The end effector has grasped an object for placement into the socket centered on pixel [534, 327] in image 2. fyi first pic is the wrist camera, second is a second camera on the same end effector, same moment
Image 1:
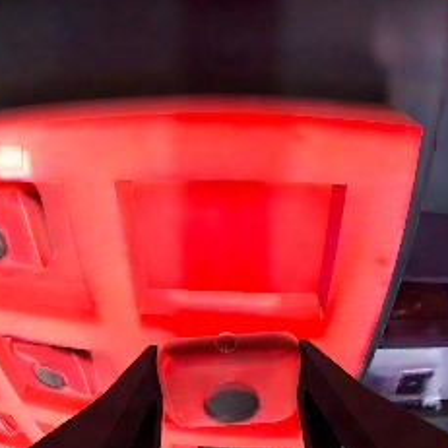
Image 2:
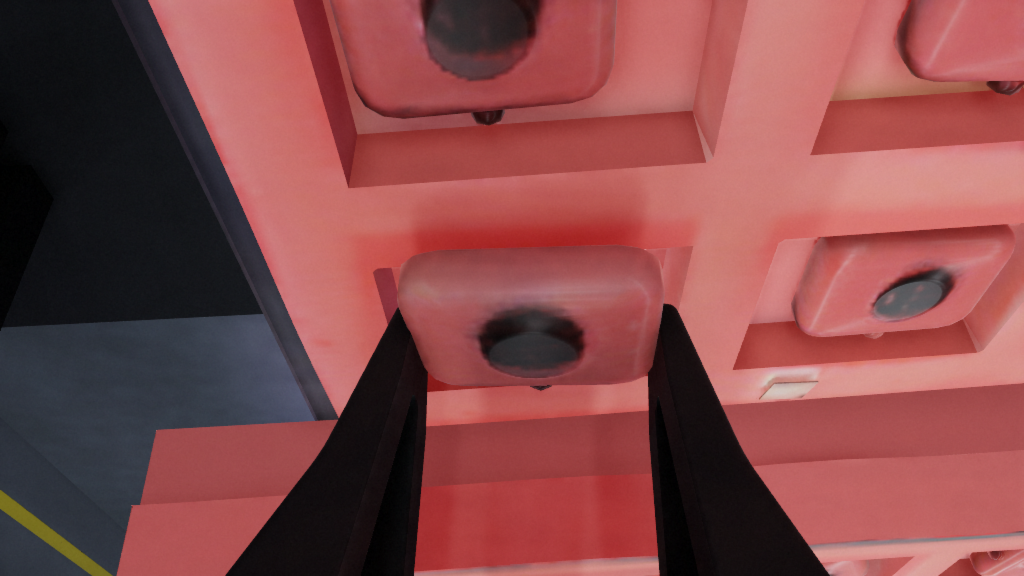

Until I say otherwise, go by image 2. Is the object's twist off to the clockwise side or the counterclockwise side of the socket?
counterclockwise
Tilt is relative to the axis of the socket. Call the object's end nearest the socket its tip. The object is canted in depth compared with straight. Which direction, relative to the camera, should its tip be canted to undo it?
Away from the camera
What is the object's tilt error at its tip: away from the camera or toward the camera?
The tip is off by 5° toward the camera.
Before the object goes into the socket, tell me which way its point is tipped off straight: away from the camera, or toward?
Toward
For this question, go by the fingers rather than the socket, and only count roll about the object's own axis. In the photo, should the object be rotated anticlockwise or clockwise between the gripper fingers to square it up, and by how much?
It should be rotated 3° clockwise between the fingers.
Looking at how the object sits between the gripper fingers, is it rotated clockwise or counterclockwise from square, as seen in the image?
Counterclockwise
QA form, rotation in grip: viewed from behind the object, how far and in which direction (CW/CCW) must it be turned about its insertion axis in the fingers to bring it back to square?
3° CW
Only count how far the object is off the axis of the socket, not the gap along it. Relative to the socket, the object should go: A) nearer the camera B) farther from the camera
B
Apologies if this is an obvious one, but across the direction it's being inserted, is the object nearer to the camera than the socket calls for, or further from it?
nearer
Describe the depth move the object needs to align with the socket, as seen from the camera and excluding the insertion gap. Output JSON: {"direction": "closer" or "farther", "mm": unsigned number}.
{"direction": "farther", "mm": 32.2}
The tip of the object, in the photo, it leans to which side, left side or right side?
right
